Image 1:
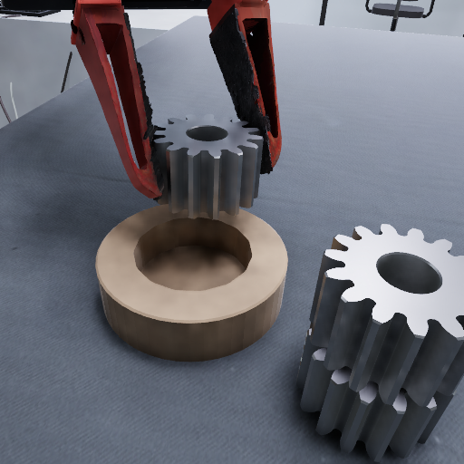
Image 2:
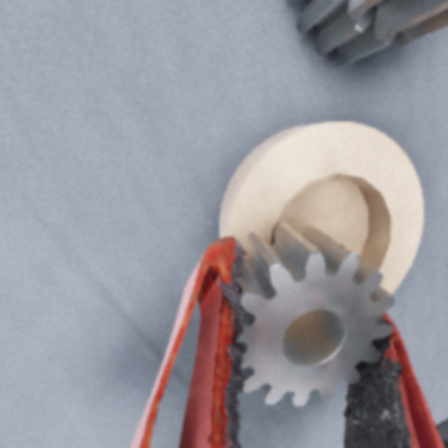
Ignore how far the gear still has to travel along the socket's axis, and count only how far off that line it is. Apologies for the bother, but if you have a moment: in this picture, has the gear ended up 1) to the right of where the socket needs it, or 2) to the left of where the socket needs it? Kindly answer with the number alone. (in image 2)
2
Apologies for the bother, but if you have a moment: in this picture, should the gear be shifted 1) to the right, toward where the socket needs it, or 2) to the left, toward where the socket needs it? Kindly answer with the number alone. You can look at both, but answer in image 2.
1
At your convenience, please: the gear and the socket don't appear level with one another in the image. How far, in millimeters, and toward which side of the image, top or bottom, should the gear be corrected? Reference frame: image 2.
Toward the top, 9 mm
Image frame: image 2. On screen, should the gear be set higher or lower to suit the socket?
higher
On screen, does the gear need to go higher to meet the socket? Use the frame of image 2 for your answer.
Yes
